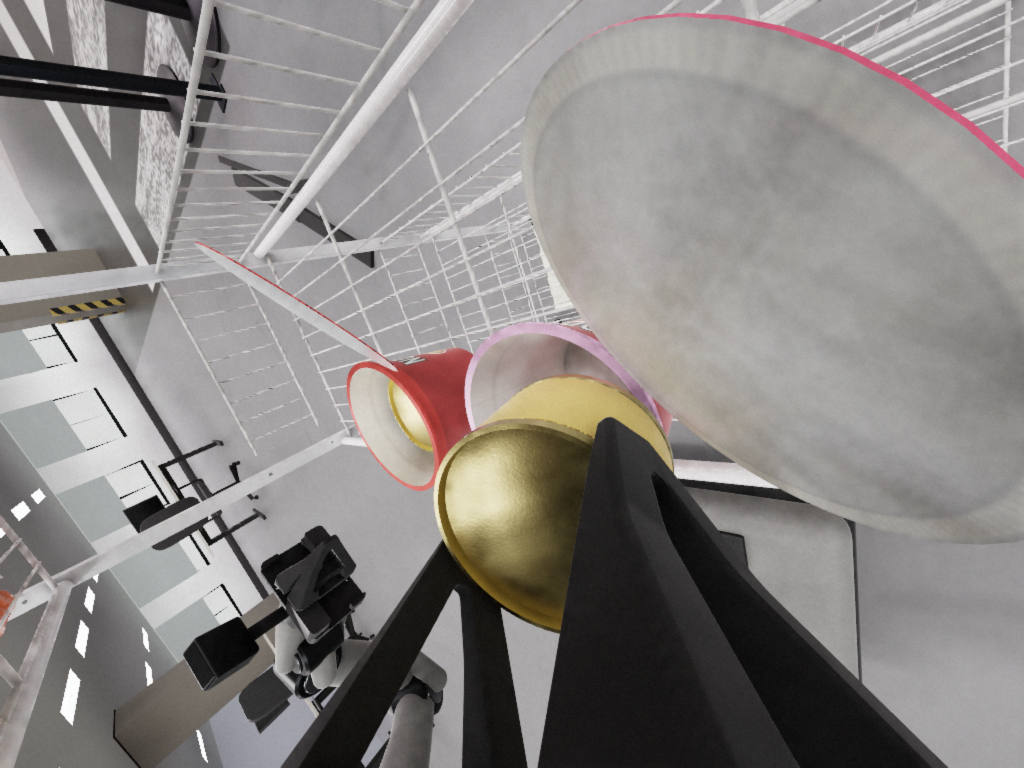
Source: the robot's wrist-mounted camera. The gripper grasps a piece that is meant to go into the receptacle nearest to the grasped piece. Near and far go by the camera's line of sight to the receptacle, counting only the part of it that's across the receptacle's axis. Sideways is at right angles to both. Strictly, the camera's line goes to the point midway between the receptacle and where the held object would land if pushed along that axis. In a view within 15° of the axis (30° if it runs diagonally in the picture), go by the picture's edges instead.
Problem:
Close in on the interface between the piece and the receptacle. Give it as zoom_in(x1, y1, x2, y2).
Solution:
zoom_in(340, 130, 940, 730)
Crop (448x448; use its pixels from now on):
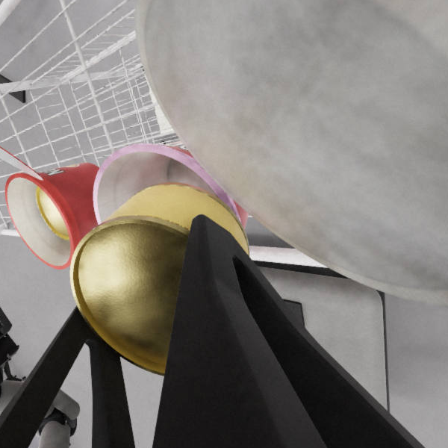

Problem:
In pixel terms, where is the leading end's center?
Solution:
(176, 246)

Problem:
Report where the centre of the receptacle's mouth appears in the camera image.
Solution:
(155, 227)

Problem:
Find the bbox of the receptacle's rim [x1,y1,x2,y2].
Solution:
[97, 152, 234, 293]

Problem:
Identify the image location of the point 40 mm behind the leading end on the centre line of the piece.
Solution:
(146, 304)

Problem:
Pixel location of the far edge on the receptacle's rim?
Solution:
(124, 260)

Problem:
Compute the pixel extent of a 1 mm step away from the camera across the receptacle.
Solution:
1.3

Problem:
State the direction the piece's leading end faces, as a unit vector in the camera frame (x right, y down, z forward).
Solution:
[0.40, -0.31, 0.86]

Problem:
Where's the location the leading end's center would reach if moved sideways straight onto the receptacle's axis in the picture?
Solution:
(141, 240)

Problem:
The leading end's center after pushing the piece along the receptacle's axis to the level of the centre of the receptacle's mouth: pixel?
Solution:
(189, 231)

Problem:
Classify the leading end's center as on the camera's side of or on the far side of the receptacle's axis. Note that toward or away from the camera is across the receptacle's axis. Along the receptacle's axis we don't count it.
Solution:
Camera's side

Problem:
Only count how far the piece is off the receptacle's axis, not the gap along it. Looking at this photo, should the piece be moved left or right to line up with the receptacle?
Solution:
It should be moved left.

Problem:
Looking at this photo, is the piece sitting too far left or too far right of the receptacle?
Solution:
It's sitting too far right.

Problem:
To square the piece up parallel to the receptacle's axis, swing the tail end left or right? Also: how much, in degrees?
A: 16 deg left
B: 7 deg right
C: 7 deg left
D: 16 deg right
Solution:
C

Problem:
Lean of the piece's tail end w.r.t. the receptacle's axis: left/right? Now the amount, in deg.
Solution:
Right, 7 deg

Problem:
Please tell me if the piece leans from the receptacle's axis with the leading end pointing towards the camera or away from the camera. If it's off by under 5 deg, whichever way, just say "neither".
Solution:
Away

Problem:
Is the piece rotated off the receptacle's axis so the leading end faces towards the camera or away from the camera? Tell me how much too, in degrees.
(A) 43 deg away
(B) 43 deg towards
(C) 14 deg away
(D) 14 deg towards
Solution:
C
